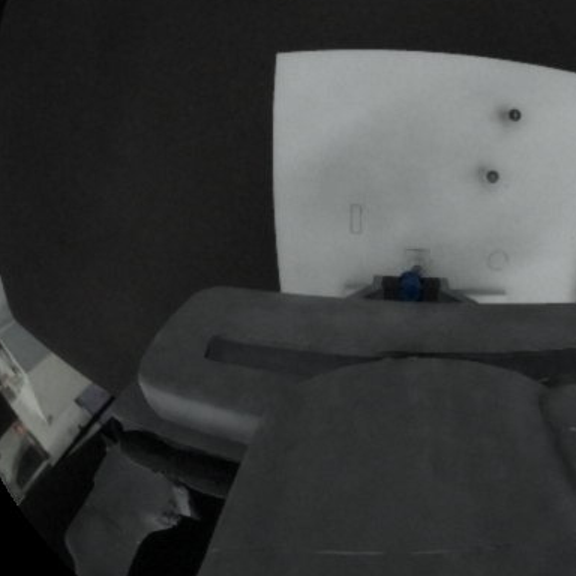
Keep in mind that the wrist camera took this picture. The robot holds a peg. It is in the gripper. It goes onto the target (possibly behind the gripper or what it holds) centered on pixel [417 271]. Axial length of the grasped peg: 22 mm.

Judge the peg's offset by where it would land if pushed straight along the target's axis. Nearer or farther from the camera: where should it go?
farther

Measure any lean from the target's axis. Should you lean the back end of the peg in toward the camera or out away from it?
toward

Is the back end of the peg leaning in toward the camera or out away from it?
away

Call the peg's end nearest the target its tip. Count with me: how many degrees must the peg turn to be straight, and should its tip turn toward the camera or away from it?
4 degrees, away from the camera.

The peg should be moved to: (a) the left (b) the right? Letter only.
b
